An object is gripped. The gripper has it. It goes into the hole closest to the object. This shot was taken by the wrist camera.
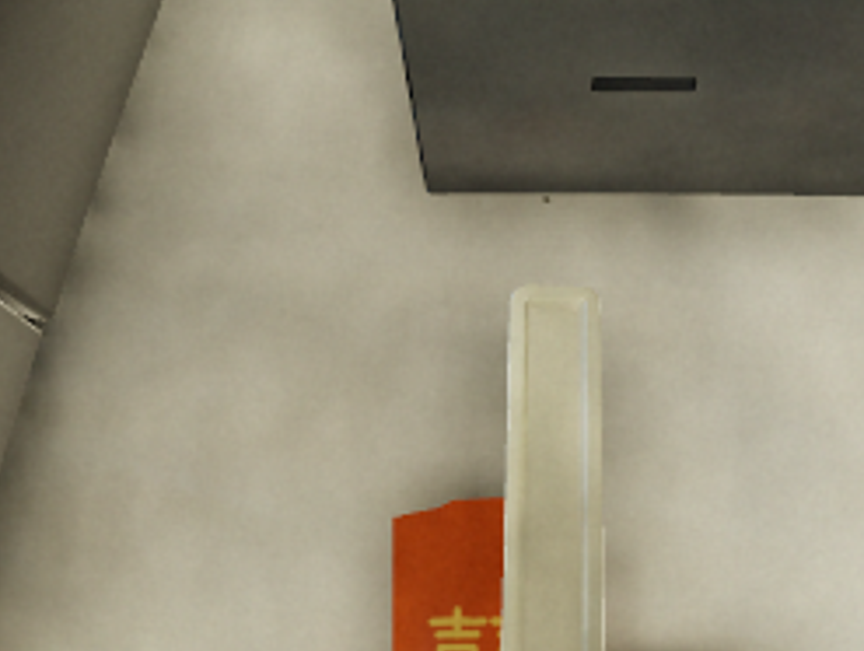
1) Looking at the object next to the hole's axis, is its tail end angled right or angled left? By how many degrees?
1° left

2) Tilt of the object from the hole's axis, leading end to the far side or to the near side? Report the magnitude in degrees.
1° to the far side

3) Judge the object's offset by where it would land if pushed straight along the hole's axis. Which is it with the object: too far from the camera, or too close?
Too far from the camera, 2 mm.
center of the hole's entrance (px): x=643, y=84
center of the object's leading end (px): x=555, y=289
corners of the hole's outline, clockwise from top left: x=592, y=76, x=698, y=78, x=694, y=92, x=590, y=91
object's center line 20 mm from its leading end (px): x=553, y=476
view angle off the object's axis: 74°
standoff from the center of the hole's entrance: 23 mm
